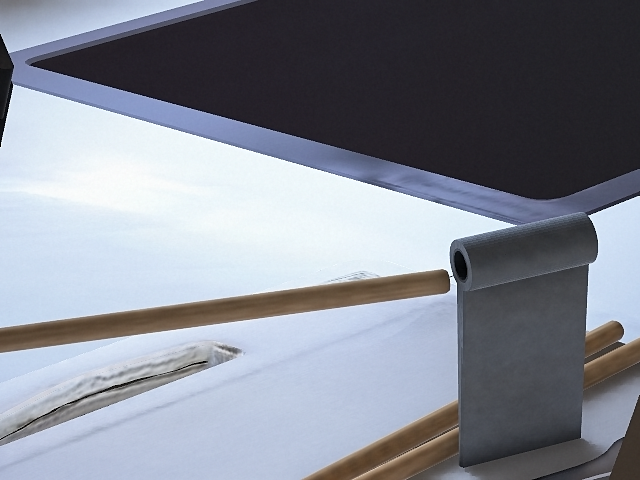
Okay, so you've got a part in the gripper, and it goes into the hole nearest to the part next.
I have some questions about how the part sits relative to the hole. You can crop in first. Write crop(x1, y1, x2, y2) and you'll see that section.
crop(350, 220, 490, 360)
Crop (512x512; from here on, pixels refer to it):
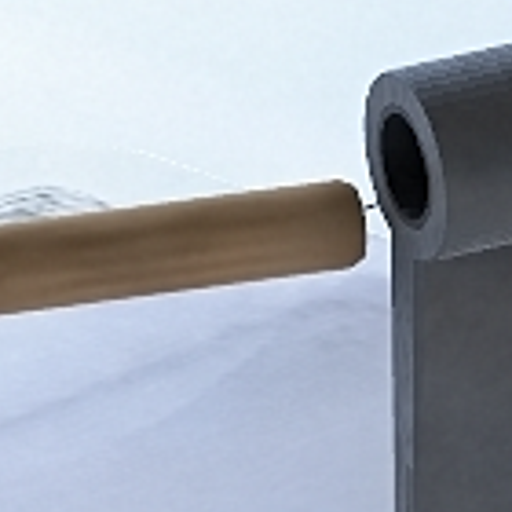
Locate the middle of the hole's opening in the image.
[404, 166]
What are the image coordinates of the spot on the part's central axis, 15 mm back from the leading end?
[169, 247]
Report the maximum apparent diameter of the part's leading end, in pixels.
90 px
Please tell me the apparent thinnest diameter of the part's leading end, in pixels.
21 px
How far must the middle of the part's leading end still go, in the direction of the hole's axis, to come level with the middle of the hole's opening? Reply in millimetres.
1.2 mm
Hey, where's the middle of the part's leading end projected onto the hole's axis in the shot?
[390, 169]
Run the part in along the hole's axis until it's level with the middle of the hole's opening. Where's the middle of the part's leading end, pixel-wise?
[372, 219]
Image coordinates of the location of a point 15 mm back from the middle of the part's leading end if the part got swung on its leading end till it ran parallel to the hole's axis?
[179, 262]
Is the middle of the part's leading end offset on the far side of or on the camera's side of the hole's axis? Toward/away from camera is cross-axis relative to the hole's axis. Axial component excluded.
Far side
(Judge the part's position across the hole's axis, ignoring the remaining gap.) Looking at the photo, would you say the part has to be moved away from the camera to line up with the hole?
No
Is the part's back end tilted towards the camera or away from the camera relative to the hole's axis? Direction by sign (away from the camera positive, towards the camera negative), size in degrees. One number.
8.4
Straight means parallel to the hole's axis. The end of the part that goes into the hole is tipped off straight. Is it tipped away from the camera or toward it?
toward
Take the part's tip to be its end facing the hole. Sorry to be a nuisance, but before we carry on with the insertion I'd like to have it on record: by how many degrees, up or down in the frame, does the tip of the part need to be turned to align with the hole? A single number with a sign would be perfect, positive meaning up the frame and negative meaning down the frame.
+4.9°
